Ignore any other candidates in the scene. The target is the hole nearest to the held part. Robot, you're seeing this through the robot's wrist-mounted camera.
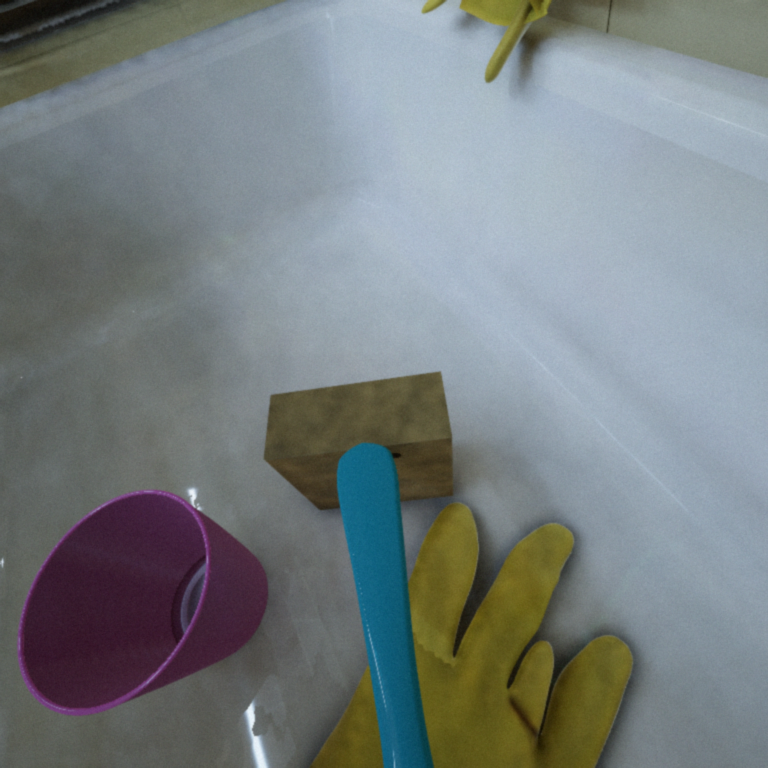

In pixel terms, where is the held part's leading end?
(362, 446)
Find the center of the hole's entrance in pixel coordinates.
(374, 457)
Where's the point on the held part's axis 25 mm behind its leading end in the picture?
(370, 500)
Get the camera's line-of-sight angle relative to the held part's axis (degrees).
52°
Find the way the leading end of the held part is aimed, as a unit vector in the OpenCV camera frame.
[-0.15, -0.68, 0.72]
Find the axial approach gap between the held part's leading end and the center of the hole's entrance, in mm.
1.7 mm
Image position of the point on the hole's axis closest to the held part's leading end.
(374, 461)
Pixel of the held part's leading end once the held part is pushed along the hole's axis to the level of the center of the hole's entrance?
(362, 442)
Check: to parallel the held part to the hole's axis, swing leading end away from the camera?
No
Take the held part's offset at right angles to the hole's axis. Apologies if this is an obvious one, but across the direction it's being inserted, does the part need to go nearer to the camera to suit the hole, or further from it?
further
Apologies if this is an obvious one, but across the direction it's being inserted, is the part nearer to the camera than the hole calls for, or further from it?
nearer
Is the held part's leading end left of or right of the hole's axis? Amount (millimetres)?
Left, 4.6 mm
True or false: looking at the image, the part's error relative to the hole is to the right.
False
